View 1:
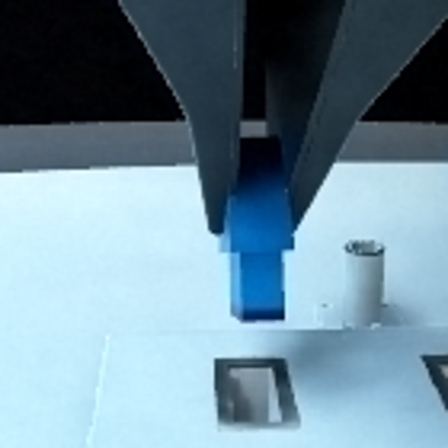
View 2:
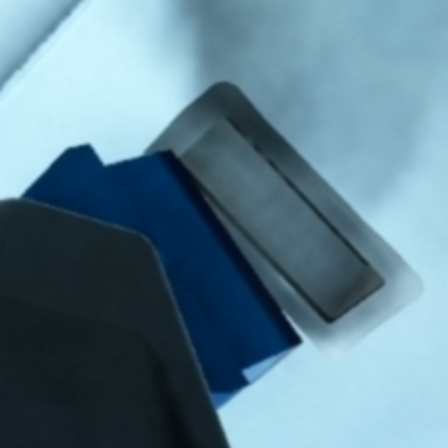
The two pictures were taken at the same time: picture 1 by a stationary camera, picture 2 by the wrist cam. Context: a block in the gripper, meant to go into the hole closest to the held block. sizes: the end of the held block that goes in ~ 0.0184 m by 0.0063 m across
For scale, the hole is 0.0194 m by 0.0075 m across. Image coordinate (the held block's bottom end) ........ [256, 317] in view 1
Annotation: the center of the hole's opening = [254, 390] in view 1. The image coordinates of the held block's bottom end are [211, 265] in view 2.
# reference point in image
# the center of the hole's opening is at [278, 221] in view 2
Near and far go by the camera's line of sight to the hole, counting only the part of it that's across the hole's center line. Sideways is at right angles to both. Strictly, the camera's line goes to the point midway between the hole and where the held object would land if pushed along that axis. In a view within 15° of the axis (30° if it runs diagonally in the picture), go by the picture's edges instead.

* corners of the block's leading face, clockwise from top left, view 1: [230, 314], [268, 313], [285, 321], [241, 322]
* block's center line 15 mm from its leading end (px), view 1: [252, 217]
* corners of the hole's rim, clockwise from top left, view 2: [172, 161], [226, 112], [388, 282], [328, 326]
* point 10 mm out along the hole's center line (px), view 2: [234, 277]
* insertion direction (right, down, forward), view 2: [0.42, -0.41, 0.81]
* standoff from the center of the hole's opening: 11 mm
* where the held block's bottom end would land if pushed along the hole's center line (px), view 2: [262, 202]
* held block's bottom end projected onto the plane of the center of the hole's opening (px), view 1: [254, 384]

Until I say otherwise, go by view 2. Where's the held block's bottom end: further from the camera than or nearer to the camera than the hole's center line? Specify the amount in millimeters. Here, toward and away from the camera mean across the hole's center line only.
1 mm nearer

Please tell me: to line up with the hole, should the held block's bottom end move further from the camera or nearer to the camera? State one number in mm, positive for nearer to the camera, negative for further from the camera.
-1

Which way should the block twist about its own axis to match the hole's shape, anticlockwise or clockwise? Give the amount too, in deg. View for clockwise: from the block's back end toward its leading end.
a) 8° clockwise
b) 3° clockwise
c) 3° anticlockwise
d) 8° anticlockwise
b

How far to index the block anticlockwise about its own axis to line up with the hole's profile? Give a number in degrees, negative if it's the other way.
-3

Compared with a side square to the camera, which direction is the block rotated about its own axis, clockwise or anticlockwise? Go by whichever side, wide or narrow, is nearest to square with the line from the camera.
anticlockwise

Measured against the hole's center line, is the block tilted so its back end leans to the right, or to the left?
left

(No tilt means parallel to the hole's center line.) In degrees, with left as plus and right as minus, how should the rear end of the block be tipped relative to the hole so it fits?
-19°

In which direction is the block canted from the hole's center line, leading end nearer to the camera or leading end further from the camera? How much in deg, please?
3° further

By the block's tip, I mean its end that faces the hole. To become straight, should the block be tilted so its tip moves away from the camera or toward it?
It should be tilted so its tip moves toward the camera.
